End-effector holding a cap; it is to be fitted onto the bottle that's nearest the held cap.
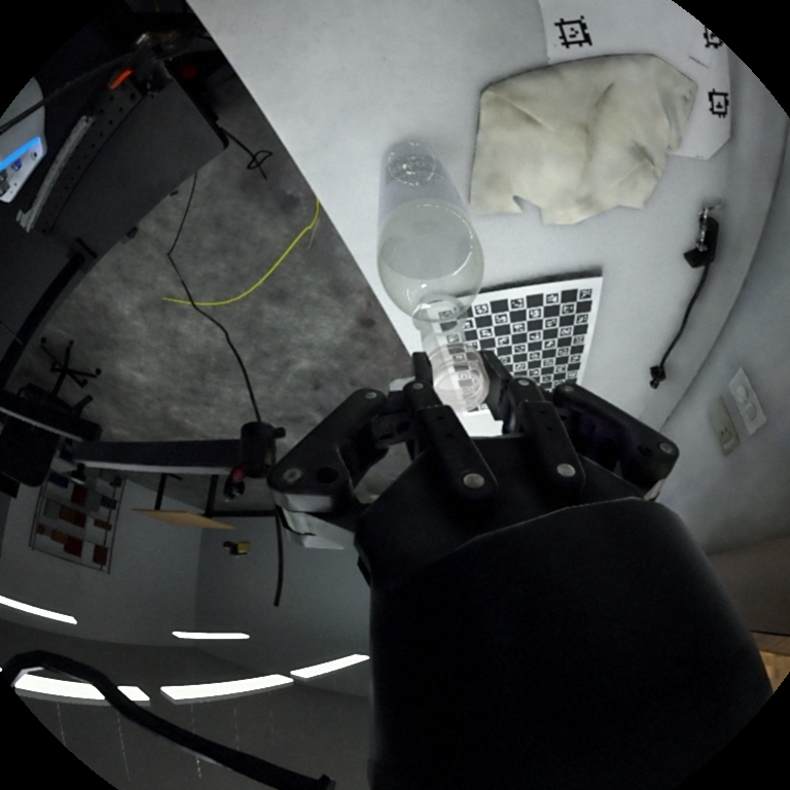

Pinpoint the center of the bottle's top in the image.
(440, 319)

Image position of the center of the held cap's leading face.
(453, 367)

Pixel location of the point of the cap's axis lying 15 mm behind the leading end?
(457, 386)

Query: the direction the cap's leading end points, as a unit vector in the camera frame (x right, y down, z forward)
[-0.02, -0.67, 0.74]

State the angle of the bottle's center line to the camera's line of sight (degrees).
45°

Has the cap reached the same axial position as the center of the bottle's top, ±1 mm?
no

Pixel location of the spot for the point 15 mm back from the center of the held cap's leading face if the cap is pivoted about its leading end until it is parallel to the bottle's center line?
(456, 391)

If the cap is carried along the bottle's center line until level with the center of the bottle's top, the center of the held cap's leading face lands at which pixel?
(446, 326)

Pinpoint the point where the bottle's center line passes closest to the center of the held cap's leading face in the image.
(446, 361)

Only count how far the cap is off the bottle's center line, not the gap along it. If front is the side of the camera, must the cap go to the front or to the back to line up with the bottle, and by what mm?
To the front, 6.1 mm.

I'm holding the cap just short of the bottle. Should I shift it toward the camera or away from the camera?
I should shift it toward the camera.

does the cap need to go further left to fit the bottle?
yes

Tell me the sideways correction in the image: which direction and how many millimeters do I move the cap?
Left, 2.9 mm

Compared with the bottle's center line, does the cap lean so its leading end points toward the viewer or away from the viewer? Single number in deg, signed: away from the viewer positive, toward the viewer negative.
15

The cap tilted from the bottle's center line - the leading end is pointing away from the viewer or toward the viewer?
away

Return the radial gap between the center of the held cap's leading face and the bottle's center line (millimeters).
6.7 mm
